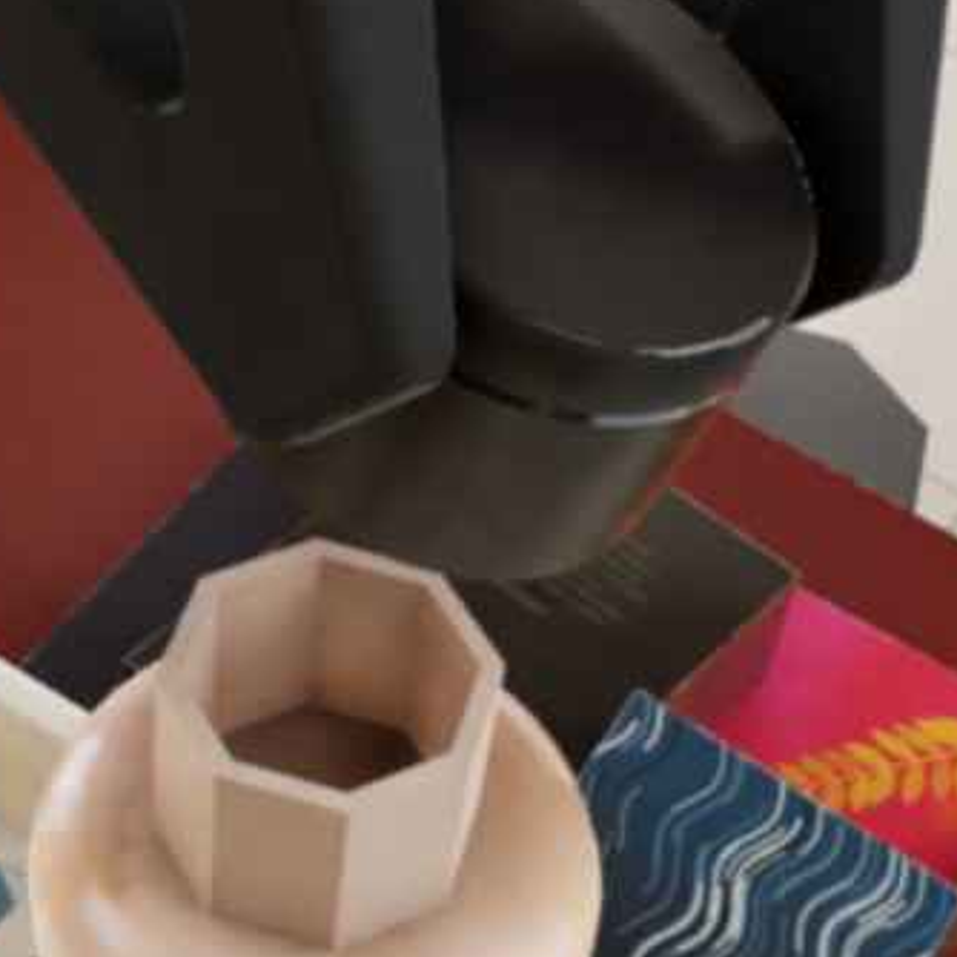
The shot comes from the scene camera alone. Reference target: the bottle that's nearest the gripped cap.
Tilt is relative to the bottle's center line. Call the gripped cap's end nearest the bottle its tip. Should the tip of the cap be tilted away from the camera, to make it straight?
No

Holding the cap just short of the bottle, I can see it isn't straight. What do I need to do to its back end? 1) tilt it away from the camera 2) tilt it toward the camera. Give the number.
1

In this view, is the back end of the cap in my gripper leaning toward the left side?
No

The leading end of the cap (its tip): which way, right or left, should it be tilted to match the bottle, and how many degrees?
Right, 16°

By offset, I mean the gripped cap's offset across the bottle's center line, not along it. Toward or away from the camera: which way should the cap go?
Away from the camera

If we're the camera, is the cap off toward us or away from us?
toward us

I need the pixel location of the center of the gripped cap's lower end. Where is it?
[438, 369]

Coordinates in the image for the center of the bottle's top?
[332, 669]

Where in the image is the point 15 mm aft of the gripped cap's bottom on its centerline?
[552, 181]

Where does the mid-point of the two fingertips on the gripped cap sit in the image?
[599, 361]

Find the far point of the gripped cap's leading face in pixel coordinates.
[462, 193]

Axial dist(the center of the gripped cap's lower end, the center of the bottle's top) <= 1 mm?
no

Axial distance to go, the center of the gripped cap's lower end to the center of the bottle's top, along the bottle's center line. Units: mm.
29 mm

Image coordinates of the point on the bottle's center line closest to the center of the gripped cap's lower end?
[366, 335]

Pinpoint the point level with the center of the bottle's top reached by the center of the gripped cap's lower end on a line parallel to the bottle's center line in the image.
[392, 700]

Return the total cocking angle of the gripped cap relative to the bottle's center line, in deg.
17°
